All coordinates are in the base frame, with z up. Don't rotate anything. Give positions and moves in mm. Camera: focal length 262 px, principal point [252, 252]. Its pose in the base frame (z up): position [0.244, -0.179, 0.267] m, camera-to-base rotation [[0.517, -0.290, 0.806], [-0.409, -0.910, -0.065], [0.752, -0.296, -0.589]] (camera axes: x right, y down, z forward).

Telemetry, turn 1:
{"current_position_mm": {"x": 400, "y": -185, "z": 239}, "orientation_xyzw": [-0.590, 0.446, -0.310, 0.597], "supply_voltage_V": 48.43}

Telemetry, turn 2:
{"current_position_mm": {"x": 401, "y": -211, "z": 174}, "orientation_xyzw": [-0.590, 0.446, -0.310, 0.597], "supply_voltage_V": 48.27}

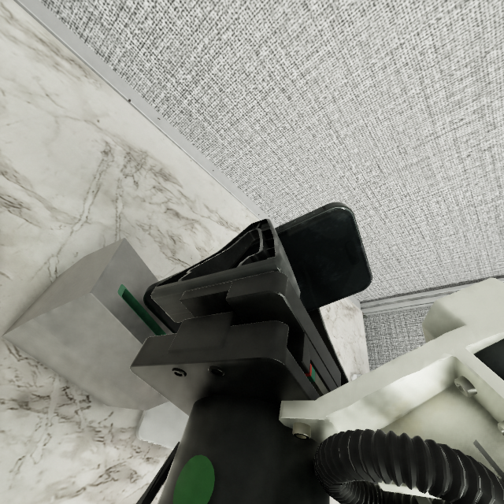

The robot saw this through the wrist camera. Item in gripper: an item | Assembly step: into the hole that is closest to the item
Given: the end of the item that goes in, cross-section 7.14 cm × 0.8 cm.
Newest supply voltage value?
48.27 V

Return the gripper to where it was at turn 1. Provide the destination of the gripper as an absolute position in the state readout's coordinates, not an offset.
{"x": 400, "y": -185, "z": 239}

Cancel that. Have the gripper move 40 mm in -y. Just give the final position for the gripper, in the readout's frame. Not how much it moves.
{"x": 401, "y": -251, "z": 174}
